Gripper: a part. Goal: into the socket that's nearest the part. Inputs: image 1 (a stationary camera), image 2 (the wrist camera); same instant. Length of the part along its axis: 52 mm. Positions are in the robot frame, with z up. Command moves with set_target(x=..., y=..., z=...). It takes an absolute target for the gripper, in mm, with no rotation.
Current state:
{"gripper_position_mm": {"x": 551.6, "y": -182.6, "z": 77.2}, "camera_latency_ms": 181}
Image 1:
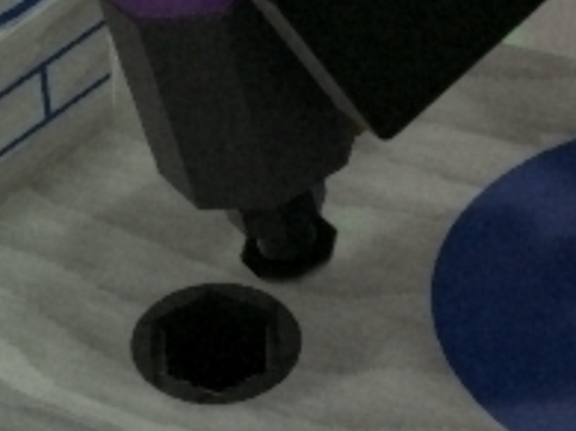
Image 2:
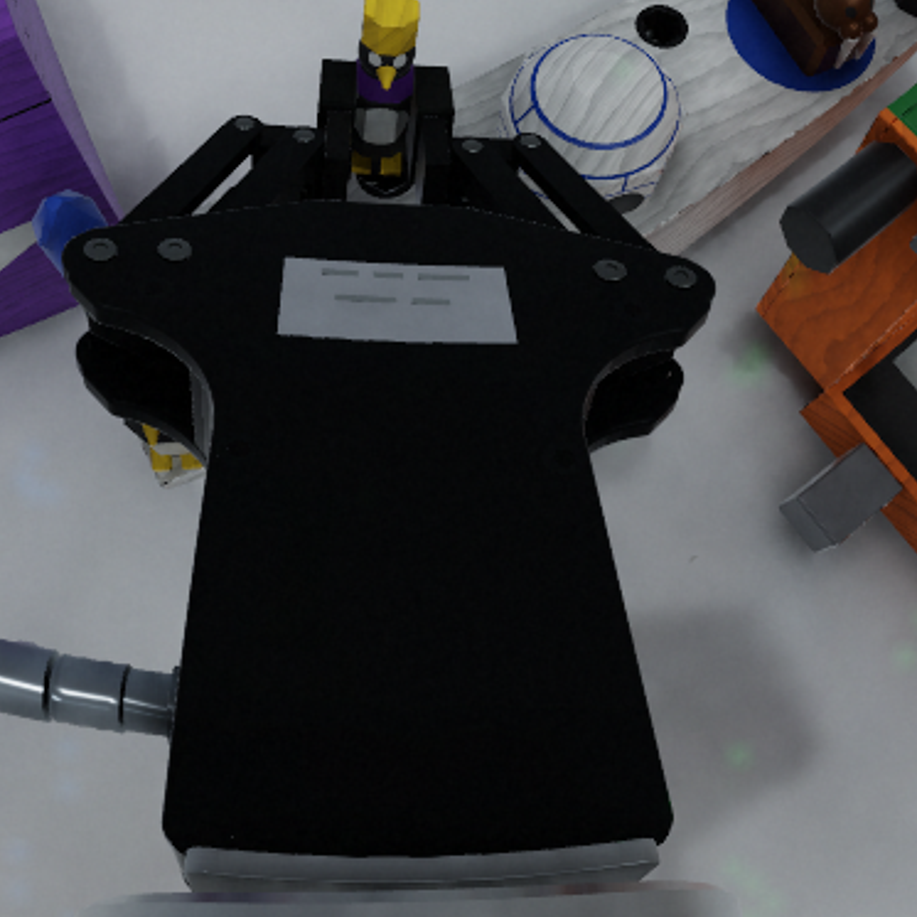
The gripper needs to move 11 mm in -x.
set_target(x=540.6, y=-182.6, z=77.2)
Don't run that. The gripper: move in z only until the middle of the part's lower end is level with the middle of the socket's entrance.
set_target(x=551.6, y=-182.6, z=68.3)
